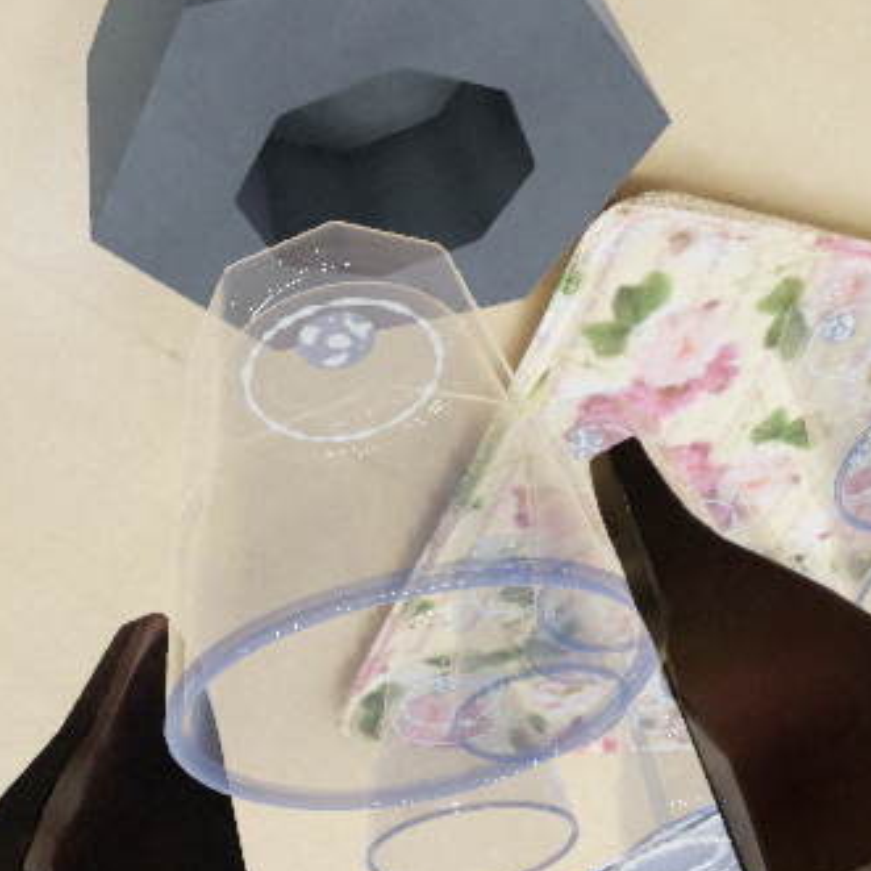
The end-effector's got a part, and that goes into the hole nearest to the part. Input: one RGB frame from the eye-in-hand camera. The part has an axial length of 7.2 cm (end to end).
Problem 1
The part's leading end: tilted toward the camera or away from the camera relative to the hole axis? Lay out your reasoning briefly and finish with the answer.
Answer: If it were straight, the part would be seen about 57° from end-on
It's seen about 44° from end-on
Its rear end leans 57 - 44 = 13° toward the camera, so its leading end points away from the camera
Answer: away
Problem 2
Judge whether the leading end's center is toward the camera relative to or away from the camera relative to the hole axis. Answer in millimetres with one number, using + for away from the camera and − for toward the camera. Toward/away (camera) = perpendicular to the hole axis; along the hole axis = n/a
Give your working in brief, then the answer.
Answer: Leading end at (334, 330), hole at (388, 183)
Gap along the axis ≈ 31.7 mm
Pushed straight in, it lands at (305, 192)
Its miss has a component of 10.9 px toward the camera
Scale that way ≈ 3.46 px/mm
Offset = 10.9 / 3.46 = 3.2 mm
Answer: -3.2
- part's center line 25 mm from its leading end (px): (359, 441)
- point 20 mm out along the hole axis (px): (412, 265)
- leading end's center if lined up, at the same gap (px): (426, 318)
